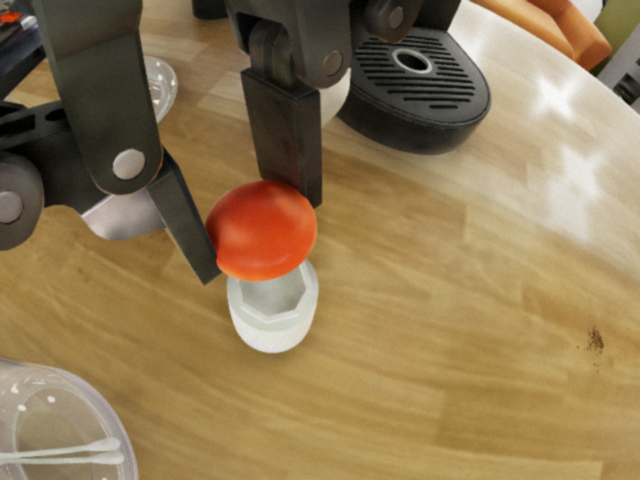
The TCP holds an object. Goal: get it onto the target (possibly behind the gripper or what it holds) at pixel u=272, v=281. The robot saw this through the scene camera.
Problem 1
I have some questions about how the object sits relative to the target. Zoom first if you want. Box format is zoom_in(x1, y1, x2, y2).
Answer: zoom_in(90, 100, 350, 360)
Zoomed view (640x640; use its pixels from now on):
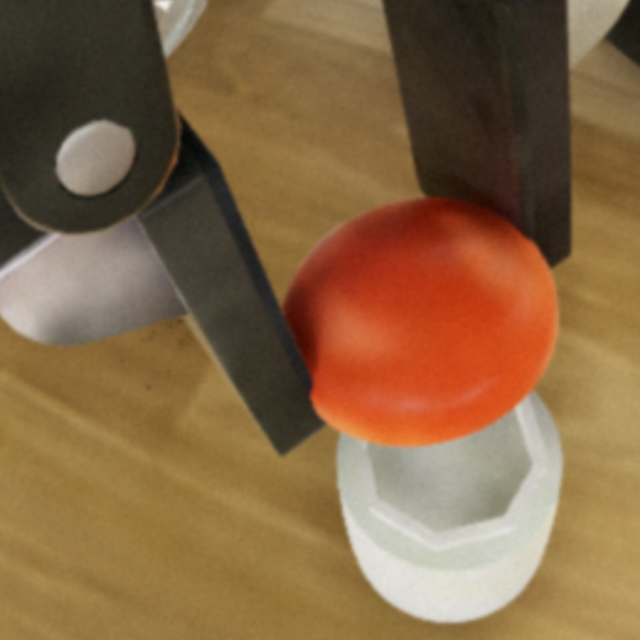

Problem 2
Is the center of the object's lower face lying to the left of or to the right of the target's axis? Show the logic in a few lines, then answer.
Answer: Lower end at (420,326), target at (449,447)
Gap along the axis ≈ 15.1 mm
Pushed straight on, it lands at (423,379)
Its miss has a component of 24.5 px to the left
Scale that way ≈ 8.22 px/mm
Offset = 24.5 / 8.22 = 3.0 mm
=> Left

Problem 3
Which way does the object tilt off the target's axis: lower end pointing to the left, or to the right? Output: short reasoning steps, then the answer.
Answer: Lower end at (420,326)
10 mm back along its center line: (404,265)
If it were straight, that would be at (418,281)
The difference has a component of 14.6 px to the left
At about 10.38 px/mm, that's 14.6 / 10.38 = 1.4 mm
Its top leans asin(1.4 / 10) = 8° that way, so its lower end points to the right
=> Right

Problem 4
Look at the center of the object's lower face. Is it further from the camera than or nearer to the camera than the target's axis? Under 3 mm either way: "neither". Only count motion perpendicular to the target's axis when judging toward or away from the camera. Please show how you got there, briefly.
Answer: Lower end at (420,326), target at (449,447)
Gap along the axis ≈ 15.1 mm
Pushed straight on, it lands at (423,379)
Its miss has a component of 68.8 px further from the camera
Scale that way ≈ 7.78 px/mm
Offset = 68.8 / 7.78 = 8.8 mm
=> Further

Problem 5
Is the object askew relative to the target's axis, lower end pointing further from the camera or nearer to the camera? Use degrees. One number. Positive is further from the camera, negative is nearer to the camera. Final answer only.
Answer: -12

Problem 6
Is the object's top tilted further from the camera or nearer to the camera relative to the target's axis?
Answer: Further
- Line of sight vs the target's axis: 17 degrees
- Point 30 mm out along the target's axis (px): (452,345)
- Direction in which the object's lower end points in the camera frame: [0.02, 0.58, 0.81]
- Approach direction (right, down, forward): [-0.14, 0.41, 0.90]
